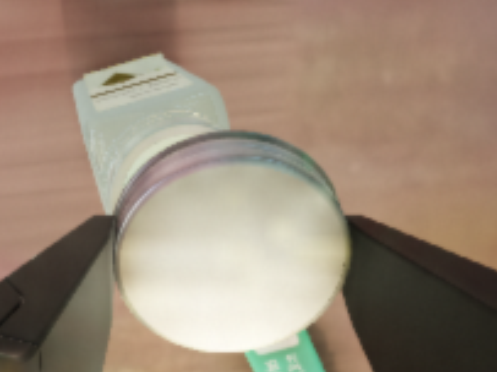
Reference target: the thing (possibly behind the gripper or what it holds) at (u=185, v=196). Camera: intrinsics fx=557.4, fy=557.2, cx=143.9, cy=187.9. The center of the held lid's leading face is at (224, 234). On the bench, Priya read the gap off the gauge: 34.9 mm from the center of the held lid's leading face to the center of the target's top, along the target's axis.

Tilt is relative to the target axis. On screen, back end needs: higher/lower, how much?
Higher, 7.8°
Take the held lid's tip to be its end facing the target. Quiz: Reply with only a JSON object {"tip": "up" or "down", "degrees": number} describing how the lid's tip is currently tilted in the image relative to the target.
{"tip": "up", "degrees": 7.8}
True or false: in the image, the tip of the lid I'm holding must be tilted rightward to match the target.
False
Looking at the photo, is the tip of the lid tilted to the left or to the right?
To the right.
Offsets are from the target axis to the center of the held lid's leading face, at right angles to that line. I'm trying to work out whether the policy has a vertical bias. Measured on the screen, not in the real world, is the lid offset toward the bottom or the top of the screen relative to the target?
Top
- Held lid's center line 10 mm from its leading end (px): (230, 264)
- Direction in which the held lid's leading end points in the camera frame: [0.02, -0.46, 0.89]
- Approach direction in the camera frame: [-0.16, -0.33, 0.93]
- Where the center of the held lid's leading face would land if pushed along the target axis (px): (184, 178)
